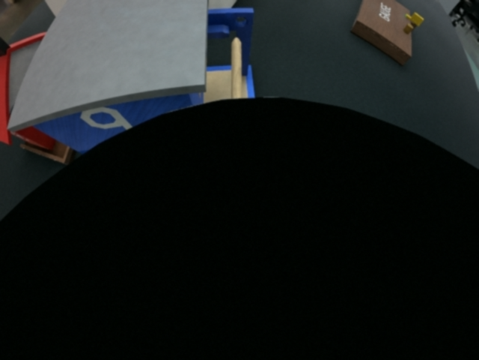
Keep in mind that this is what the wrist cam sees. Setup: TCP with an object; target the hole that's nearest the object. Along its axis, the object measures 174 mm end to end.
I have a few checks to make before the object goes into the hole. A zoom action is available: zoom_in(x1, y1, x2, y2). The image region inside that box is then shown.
zoom_in(180, 0, 280, 100)
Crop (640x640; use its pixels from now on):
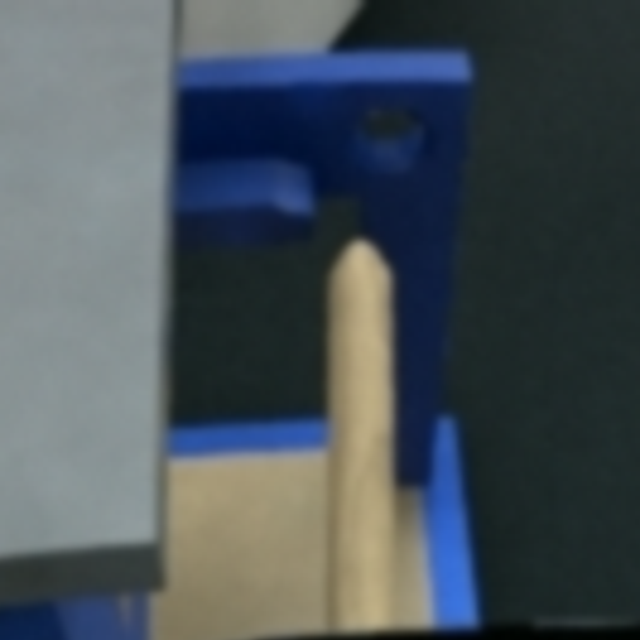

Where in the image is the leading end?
(360, 247)

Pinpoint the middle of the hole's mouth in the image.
(390, 140)

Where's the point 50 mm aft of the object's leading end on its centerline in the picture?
(359, 572)

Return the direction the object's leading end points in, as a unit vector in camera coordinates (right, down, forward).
[0.00, -1.00, 0.00]

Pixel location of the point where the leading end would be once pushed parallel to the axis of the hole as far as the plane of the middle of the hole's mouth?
(351, 151)

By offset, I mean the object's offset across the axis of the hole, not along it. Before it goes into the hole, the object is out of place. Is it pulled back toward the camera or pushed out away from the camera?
Pushed out

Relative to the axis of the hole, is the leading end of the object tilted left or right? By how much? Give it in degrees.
right, 4°

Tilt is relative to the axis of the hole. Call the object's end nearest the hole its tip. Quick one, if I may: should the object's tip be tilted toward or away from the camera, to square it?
Away

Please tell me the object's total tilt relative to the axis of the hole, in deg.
11°
